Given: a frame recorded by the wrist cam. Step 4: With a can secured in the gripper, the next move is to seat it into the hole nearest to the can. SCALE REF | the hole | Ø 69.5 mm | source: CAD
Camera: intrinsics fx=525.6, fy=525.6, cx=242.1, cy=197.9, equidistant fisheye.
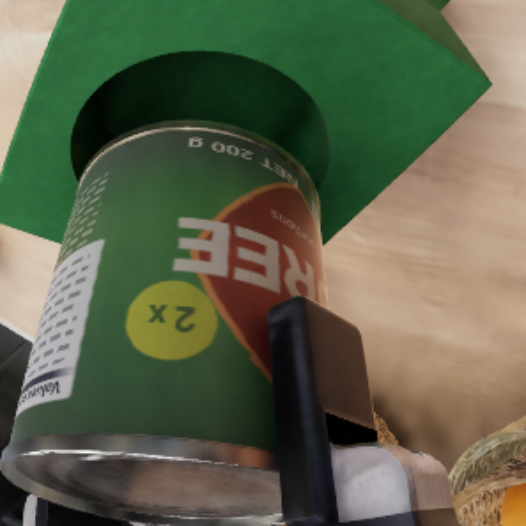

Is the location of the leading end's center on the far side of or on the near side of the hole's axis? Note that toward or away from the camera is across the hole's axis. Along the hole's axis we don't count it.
Far side
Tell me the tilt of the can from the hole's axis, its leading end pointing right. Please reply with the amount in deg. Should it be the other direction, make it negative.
4
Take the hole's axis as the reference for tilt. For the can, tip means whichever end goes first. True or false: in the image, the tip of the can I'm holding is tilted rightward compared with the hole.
True
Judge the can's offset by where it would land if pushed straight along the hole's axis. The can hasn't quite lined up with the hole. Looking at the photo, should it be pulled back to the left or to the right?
It should be pulled back to the right.
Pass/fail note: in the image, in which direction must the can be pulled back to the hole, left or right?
Right
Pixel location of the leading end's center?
(197, 216)
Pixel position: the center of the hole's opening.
(200, 164)
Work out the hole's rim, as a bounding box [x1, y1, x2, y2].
[70, 50, 329, 245]
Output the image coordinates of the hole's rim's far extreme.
(200, 245)
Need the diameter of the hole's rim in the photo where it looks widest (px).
260
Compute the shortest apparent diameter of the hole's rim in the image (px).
194
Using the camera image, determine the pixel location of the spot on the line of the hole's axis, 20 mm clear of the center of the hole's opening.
(200, 221)
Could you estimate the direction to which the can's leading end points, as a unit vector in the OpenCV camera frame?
[0.02, -0.71, 0.70]
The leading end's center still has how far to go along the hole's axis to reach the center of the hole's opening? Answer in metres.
0.0078 m
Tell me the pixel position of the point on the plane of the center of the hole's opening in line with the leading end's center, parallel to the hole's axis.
(197, 196)
